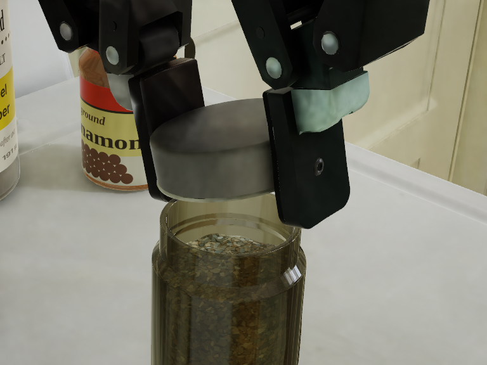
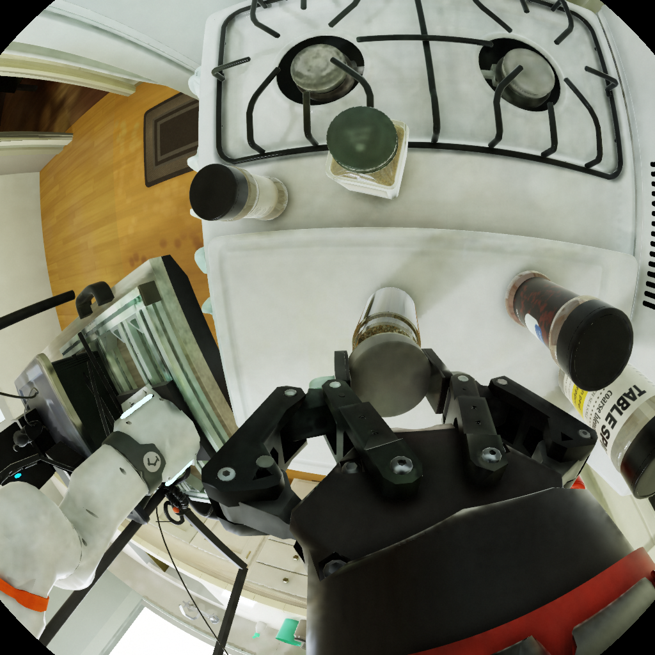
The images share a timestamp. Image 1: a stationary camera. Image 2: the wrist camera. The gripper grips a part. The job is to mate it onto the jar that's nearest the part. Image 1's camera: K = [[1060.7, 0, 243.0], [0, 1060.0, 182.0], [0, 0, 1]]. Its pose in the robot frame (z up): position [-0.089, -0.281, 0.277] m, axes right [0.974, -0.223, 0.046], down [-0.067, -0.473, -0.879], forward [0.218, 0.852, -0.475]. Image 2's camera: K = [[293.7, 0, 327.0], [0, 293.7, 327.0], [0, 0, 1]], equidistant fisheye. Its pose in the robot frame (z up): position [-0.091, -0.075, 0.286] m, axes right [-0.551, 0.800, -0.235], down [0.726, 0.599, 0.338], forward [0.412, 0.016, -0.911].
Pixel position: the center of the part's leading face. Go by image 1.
[238, 170]

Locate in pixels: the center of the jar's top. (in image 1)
[230, 218]

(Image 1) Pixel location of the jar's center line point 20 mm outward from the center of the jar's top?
[233, 153]

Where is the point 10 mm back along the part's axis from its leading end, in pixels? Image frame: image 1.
[232, 135]

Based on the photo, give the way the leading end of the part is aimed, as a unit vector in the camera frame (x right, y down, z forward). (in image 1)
[0.16, 0.92, 0.35]

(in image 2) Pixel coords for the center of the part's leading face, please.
[386, 370]

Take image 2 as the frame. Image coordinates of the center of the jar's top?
[385, 353]

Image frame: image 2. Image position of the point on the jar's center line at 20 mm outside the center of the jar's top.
[382, 369]

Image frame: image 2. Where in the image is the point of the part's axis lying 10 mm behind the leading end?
[389, 379]

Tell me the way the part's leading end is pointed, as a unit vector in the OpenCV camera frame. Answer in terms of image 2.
[0.00, -0.31, 0.95]

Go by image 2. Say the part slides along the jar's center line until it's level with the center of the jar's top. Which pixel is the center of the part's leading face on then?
[387, 360]

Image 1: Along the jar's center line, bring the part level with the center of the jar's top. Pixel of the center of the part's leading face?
[236, 211]

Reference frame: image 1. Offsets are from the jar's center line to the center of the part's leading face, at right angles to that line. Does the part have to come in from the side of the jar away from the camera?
Yes

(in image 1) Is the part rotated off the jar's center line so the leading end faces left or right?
right

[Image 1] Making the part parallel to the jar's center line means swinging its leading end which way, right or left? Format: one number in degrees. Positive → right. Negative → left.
-12

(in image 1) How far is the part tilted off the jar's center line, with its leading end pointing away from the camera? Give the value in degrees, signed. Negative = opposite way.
-7

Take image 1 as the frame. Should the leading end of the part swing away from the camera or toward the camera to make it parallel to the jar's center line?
away

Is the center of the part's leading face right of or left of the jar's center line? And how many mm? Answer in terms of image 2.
right, 1.8 mm

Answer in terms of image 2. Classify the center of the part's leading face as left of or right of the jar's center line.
right
